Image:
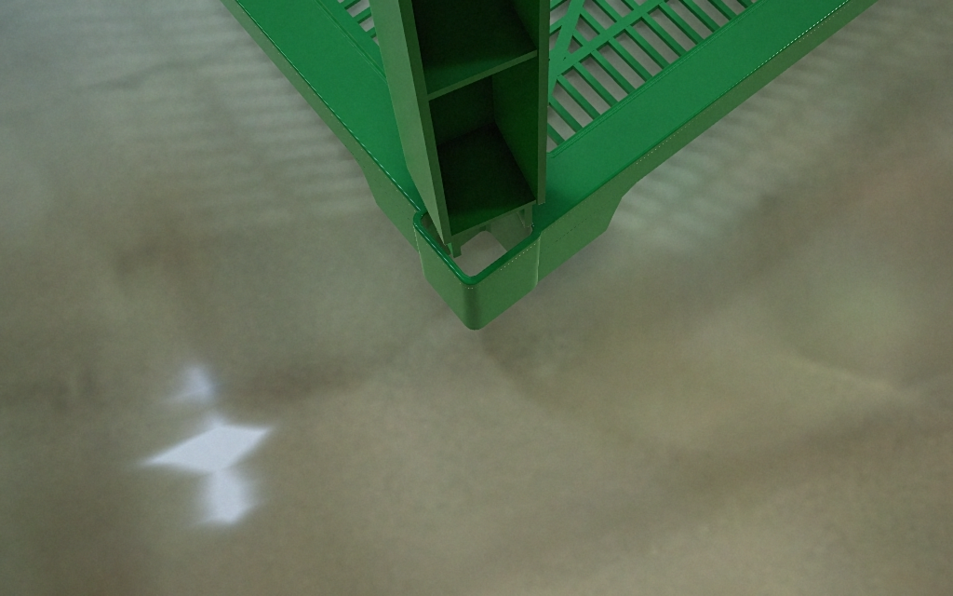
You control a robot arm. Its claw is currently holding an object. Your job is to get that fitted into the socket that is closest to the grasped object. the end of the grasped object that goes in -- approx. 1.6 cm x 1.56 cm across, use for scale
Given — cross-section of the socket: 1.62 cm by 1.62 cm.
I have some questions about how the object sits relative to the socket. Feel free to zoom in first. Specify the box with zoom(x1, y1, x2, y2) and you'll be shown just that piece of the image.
zoom(330, 0, 630, 300)
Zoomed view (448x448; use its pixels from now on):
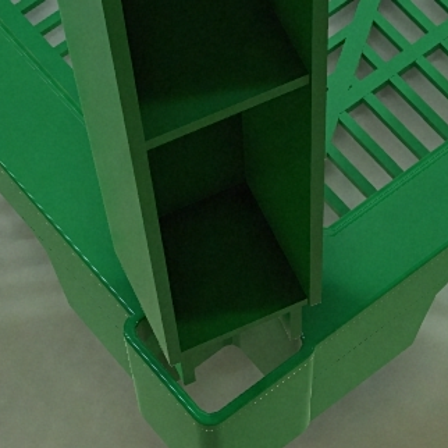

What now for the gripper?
Turn the object 14.3 deg counterclockwise, as seen from its tail end. Then slide it straight in.

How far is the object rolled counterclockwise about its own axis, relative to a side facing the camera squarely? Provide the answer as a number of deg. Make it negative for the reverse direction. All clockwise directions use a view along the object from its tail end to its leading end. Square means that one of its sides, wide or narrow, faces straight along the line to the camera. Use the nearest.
18.4

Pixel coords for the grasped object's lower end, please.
(217, 309)

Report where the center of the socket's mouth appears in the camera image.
(218, 335)

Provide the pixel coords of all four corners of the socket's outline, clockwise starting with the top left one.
(129, 326), (228, 255), (308, 343), (208, 418)

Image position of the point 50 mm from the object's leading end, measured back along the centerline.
(191, 78)

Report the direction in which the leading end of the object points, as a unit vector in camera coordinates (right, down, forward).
[0.05, 0.36, 0.93]

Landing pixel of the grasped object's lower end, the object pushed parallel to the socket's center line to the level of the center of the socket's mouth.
(218, 332)

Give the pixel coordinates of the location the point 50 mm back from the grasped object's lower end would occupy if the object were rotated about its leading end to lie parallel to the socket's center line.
(201, 76)

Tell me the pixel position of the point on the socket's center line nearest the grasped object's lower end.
(217, 311)
